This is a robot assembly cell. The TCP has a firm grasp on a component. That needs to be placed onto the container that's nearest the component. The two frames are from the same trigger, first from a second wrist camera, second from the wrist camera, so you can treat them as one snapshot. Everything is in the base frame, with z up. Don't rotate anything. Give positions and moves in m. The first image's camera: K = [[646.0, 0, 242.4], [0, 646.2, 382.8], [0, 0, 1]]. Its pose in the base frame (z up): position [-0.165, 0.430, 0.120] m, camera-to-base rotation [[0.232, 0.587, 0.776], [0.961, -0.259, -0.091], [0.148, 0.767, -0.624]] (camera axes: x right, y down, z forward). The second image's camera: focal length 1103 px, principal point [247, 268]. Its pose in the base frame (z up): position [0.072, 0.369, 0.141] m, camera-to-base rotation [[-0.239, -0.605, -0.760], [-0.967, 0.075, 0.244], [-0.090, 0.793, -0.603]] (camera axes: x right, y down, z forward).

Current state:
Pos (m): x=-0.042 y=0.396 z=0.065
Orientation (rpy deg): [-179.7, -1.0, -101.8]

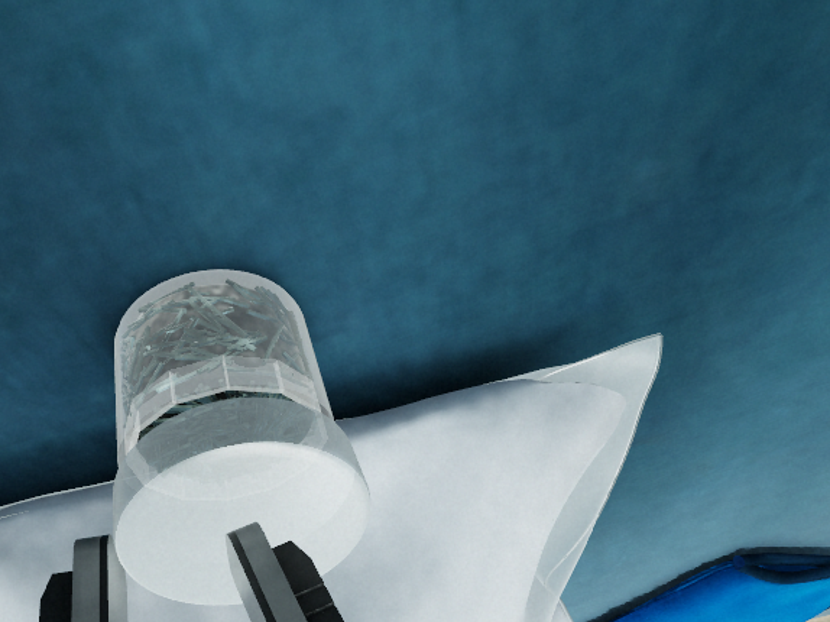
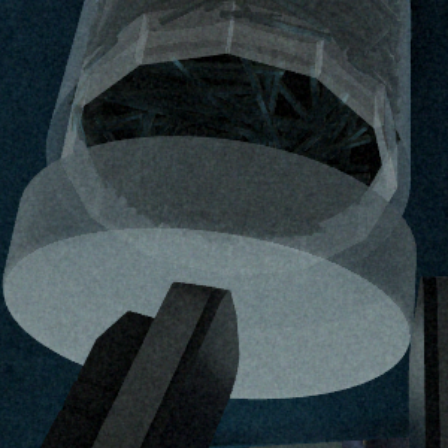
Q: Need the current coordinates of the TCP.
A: x=-0.042 y=0.396 z=0.065
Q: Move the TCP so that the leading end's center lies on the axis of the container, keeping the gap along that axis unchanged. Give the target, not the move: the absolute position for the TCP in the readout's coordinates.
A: x=-0.040 y=0.395 z=0.065
